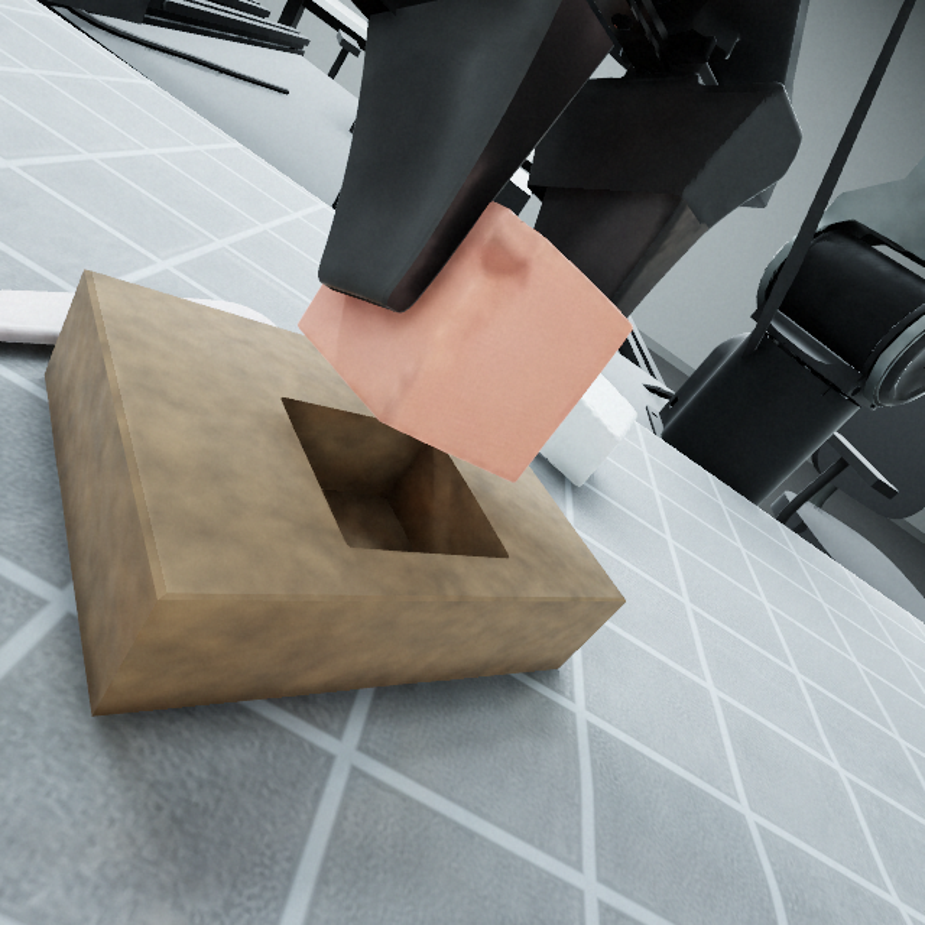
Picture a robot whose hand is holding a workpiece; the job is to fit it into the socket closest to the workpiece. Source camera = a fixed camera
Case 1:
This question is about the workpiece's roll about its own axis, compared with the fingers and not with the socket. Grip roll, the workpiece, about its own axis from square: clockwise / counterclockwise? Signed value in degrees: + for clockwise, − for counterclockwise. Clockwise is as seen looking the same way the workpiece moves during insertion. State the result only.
1.1
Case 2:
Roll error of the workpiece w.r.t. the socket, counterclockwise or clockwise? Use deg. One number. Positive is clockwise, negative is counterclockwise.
1.7
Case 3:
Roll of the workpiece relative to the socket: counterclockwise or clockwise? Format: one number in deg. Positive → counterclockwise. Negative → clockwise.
-1.7
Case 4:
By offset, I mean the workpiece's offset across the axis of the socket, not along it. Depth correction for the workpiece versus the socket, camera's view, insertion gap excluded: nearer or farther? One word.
nearer
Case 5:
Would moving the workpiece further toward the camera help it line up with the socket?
Yes
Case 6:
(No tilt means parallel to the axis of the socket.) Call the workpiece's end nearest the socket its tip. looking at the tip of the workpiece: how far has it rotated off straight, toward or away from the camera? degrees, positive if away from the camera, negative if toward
-14.2°
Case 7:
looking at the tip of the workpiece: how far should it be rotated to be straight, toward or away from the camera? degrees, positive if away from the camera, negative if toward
+14.2°
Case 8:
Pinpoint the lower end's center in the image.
(407, 407)
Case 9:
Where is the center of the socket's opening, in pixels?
(398, 478)
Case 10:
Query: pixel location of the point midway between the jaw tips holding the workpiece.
(441, 357)
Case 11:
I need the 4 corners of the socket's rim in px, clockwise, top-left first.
(278, 395), (433, 430), (514, 559), (347, 547)
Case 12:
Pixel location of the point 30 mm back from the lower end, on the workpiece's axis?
(505, 267)
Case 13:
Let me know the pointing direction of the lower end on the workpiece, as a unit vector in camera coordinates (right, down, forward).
[-0.58, 0.79, 0.19]
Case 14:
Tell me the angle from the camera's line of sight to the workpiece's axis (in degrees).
80.2°
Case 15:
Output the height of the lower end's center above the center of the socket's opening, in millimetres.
12.7 mm
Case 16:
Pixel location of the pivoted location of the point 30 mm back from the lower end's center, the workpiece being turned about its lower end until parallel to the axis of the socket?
(502, 268)
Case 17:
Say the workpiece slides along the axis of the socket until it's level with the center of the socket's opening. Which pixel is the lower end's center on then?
(373, 458)
